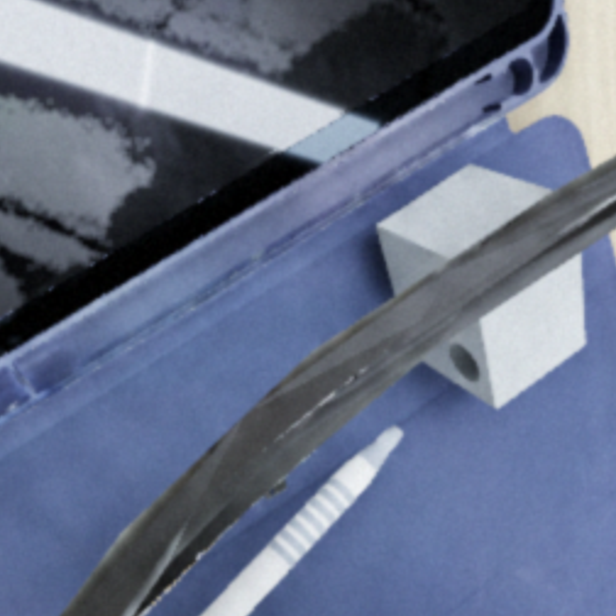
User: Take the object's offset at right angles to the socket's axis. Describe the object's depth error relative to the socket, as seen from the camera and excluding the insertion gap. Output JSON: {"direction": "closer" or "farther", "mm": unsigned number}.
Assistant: {"direction": "closer", "mm": 3.4}
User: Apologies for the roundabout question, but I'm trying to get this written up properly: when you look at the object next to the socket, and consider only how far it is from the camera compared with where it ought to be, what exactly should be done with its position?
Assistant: Move it farther from the camera
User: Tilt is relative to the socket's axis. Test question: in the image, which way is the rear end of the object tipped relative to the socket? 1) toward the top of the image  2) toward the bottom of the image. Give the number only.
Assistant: 2
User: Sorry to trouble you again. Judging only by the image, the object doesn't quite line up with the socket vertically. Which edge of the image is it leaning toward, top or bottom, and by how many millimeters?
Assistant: Bottom, 4.6 mm
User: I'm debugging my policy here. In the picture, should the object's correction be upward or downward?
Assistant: Upward
